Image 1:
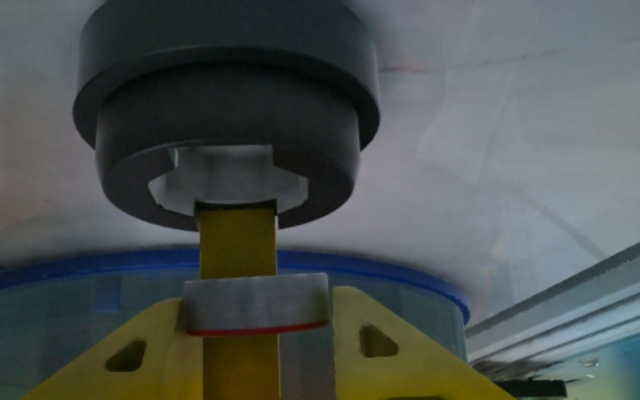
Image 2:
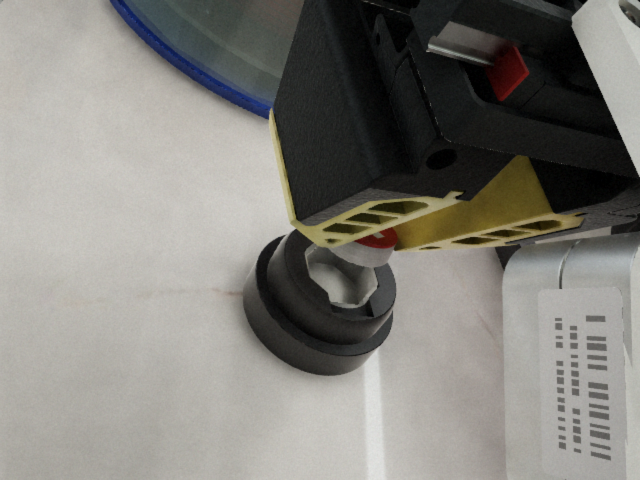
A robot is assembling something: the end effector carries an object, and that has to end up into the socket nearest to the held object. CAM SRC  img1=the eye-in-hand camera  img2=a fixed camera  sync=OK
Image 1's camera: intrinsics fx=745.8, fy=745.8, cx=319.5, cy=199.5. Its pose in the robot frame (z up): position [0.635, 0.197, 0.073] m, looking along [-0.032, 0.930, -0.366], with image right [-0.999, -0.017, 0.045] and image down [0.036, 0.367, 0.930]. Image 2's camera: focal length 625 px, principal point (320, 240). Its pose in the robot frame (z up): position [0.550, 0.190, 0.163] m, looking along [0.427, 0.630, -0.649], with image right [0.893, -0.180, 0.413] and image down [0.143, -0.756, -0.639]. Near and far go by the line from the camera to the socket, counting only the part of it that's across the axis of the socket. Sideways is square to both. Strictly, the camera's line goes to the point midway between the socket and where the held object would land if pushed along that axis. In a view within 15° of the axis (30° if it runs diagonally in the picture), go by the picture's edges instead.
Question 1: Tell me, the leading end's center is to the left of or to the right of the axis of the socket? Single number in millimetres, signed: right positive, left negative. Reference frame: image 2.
-1.8
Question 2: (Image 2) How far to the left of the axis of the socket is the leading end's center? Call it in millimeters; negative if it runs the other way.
1.8
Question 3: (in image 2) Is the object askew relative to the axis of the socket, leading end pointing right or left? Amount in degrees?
Right, 11 deg
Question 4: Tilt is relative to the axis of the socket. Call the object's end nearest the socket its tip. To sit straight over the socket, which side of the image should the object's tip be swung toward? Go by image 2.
Left
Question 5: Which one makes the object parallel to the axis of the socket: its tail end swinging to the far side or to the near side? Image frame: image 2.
Near side
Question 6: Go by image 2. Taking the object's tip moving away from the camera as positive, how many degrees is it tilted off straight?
-12°
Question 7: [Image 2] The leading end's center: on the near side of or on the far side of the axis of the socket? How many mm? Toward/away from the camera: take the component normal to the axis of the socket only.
Near side, 4.6 mm
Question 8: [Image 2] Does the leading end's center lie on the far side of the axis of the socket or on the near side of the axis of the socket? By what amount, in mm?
Near side, 4.6 mm
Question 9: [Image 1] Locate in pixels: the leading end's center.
(255, 276)
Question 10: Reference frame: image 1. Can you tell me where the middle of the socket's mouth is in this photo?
(229, 189)
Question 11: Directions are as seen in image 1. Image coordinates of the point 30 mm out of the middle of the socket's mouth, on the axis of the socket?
(229, 375)
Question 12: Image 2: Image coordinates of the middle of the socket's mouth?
(343, 272)
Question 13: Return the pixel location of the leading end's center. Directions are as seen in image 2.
(355, 246)
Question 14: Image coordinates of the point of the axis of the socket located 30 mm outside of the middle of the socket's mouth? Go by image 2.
(387, 212)
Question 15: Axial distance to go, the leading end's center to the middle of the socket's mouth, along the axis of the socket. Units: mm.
15.7 mm
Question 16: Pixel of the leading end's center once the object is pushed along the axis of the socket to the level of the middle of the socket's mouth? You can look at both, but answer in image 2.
(333, 277)
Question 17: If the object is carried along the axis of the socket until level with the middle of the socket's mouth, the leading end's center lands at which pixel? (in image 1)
(254, 183)
